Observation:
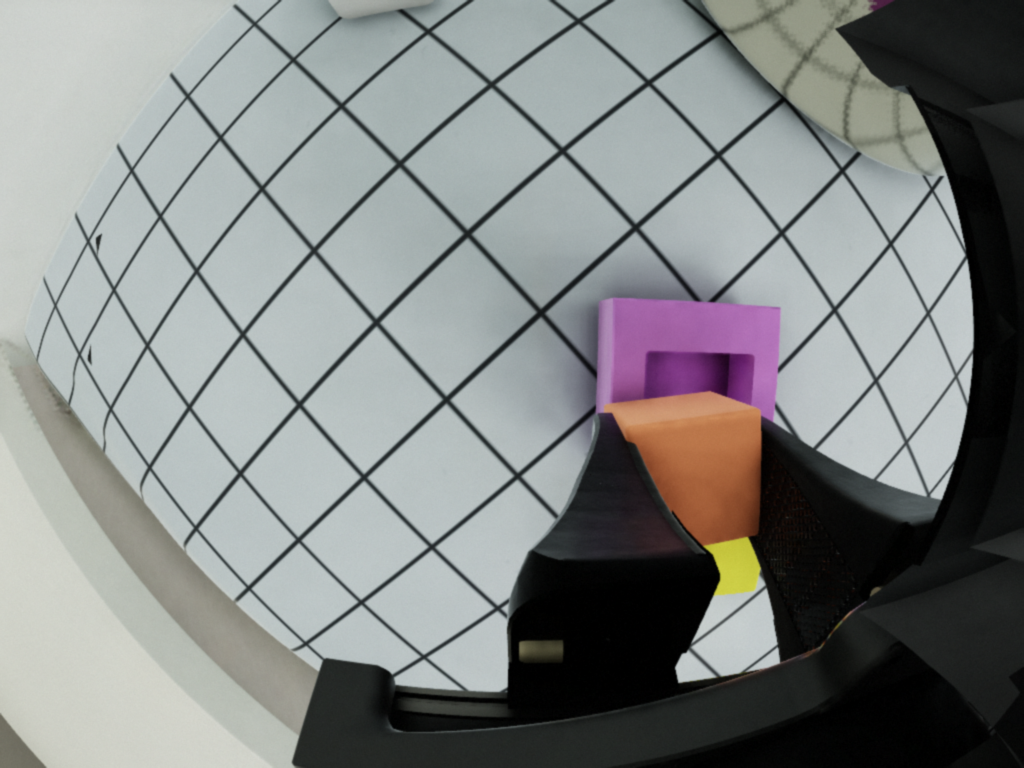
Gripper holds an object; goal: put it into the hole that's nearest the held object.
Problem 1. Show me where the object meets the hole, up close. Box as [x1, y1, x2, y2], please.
[530, 260, 830, 560]
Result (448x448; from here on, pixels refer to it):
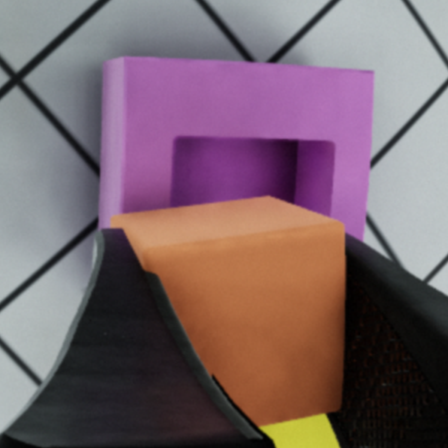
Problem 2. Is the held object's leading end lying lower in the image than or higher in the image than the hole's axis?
lower
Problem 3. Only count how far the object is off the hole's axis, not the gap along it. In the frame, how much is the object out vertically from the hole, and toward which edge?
12.6 mm, toward the bottom edge
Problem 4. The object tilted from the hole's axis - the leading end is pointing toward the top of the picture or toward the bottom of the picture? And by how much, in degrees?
1.4° down
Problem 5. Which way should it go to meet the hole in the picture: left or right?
Right
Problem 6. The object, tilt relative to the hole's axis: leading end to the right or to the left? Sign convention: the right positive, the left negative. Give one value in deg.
-0.8
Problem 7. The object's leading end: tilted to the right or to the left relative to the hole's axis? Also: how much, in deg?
0.8° left
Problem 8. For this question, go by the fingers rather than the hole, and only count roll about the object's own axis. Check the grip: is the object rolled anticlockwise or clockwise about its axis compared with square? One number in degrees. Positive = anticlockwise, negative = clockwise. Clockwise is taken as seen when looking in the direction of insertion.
6.3
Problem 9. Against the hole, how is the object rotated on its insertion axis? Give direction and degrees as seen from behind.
Anticlockwise 7.2°
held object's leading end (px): (197, 285)
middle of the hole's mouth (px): (252, 223)
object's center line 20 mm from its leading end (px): (227, 314)
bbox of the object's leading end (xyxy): [108, 194, 275, 373]
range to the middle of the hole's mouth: 14.8 cm
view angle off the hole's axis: 22.9°
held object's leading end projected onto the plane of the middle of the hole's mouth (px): (196, 284)
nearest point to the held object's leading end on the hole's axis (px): (254, 224)
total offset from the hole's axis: 17.0 mm
